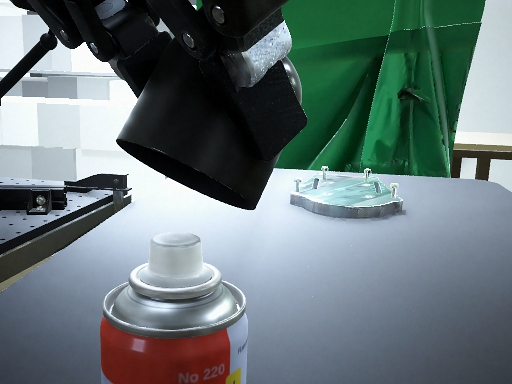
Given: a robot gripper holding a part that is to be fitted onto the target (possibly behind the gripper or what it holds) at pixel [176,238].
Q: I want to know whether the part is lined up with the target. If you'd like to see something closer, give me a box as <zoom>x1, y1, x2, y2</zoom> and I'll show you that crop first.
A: <zoom>80, 60, 290, 270</zoom>
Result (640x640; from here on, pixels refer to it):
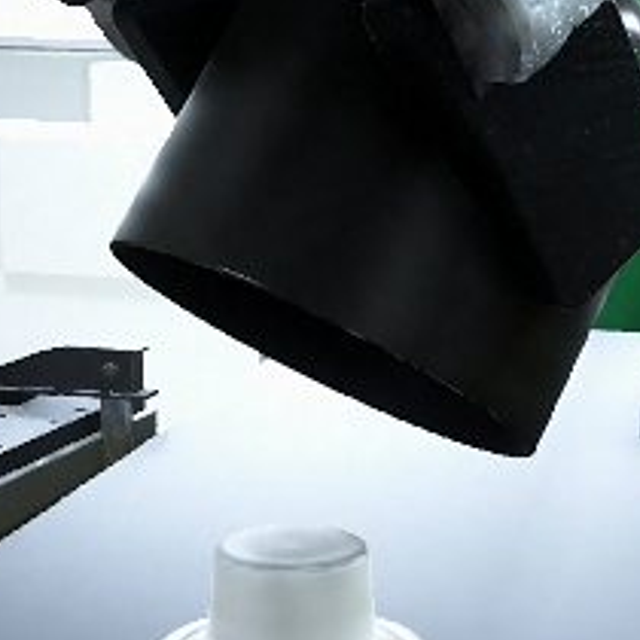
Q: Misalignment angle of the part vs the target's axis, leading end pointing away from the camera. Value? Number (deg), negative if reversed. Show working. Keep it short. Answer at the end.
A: If it were straight, the part would be seen about 79° from end-on
It's seen about 97° from end-on
Its rear end leans 97 - 79 = 18° away from the camera, so its leading end points toward the camera
Answer: -18
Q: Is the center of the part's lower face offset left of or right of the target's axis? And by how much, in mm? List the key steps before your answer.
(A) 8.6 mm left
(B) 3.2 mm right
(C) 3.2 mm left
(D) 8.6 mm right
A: Leading end at x=322, y=355, target at x=292, y=543
Gap along the axis ≈ 21.7 mm
Pushed straight on, it lands at x=321, y=542
Its miss has a component of 28.2 px right
Scale that way ≈ 8.86 px/mm
Offset = 28.2 / 8.86 = 3.2 mm
Answer: B
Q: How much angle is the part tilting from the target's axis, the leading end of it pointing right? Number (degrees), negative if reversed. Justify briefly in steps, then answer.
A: Leading end at x=322, y=355
20 mm back along its center line: x=401, y=199
If it were straight, that would be at x=324, y=175
The difference has a component of 78.8 px right
At about 9.04 px/mm, that's 78.8 / 9.04 = 8.7 mm
Its rear end leans asin(8.7 / 20) = 26° that way, so its leading end points left
Answer: -26
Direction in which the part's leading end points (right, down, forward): [-0.42, 0.89, -0.16]
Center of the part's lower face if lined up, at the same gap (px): x=293, y=356
